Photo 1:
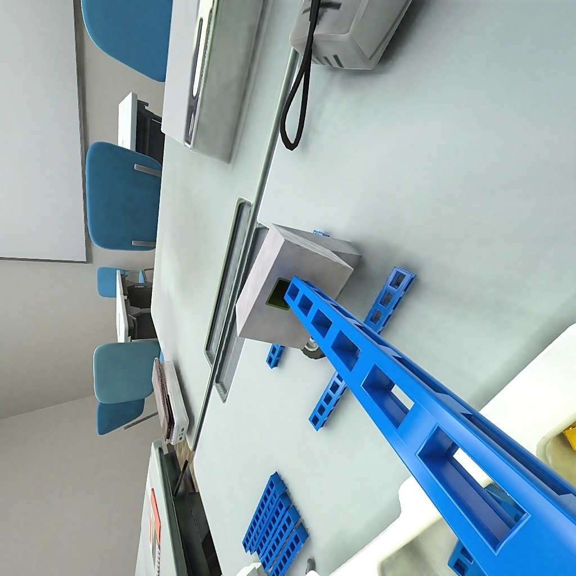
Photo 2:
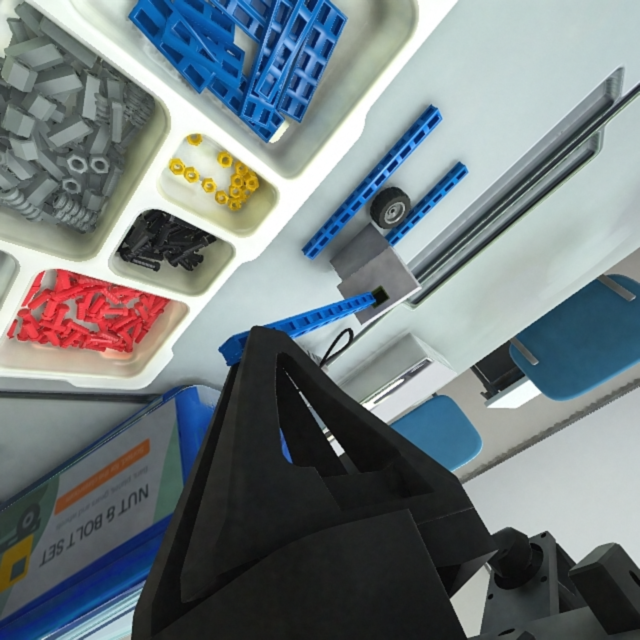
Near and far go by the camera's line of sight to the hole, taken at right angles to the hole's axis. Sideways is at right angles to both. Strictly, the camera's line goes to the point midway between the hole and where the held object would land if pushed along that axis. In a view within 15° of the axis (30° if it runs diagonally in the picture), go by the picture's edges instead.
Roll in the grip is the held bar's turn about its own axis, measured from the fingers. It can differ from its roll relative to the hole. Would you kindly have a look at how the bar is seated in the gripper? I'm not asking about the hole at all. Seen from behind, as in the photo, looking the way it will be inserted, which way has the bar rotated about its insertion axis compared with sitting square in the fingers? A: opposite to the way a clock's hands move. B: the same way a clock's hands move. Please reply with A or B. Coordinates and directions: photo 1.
B

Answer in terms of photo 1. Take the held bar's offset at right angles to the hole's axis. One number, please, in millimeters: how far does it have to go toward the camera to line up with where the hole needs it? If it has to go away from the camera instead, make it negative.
-2 mm

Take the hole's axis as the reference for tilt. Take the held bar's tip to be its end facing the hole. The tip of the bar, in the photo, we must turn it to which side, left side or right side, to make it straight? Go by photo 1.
right

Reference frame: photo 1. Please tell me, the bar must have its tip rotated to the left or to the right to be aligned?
To the right.

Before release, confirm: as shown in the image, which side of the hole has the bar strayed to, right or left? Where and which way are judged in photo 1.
Right

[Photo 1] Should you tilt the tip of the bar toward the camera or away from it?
toward
